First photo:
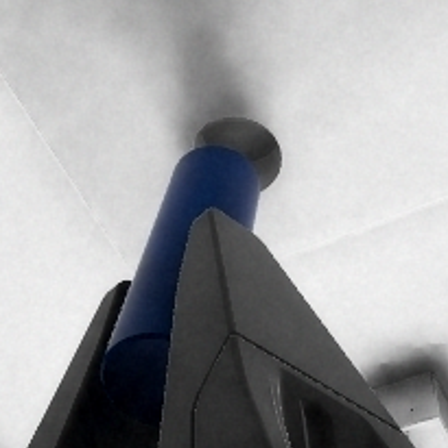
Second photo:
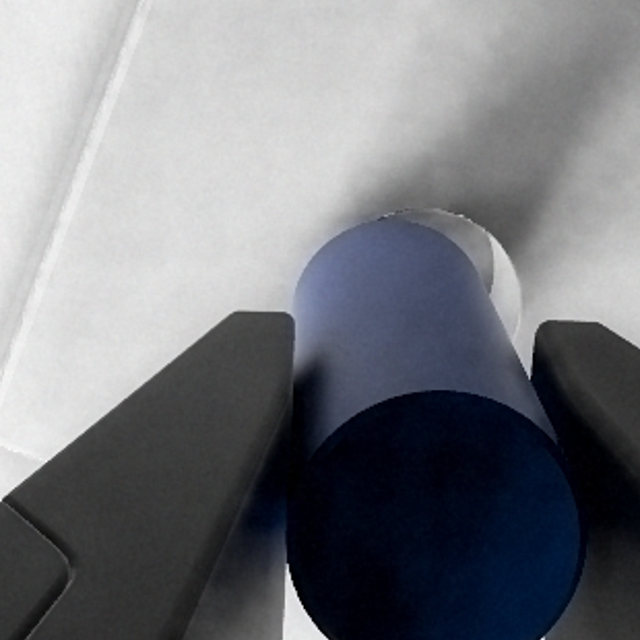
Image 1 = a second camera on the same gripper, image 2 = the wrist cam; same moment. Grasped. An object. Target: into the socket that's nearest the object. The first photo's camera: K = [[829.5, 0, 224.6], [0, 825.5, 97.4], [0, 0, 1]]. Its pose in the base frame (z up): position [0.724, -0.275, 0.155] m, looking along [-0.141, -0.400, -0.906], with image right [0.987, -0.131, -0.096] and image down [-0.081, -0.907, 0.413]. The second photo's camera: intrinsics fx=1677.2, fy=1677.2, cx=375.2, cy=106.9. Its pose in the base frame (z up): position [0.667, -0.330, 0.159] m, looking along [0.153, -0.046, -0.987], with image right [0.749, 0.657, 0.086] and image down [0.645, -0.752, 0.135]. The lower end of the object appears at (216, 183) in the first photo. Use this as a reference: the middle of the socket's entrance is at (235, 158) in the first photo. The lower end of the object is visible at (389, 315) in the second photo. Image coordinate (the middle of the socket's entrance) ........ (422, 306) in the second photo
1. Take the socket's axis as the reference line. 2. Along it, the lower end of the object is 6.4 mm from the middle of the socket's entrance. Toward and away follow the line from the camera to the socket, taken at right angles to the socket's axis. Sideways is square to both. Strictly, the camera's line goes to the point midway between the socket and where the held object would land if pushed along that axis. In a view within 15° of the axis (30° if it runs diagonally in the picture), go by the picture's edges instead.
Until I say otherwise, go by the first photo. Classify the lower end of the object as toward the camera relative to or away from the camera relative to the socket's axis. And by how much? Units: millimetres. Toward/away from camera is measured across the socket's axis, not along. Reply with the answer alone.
2 mm away
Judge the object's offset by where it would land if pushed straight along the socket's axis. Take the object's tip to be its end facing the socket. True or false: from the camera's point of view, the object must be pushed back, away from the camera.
False
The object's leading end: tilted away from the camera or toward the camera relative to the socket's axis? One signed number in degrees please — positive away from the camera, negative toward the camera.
-2
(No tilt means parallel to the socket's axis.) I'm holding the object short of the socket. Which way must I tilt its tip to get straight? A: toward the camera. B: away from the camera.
B
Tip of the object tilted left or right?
Right
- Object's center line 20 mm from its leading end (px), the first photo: (198, 249)
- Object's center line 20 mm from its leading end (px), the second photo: (404, 384)
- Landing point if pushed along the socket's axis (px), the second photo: (382, 296)
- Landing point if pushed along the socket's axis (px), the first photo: (220, 166)
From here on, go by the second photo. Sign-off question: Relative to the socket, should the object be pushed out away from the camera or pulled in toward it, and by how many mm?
Out away from the camera, 2 mm
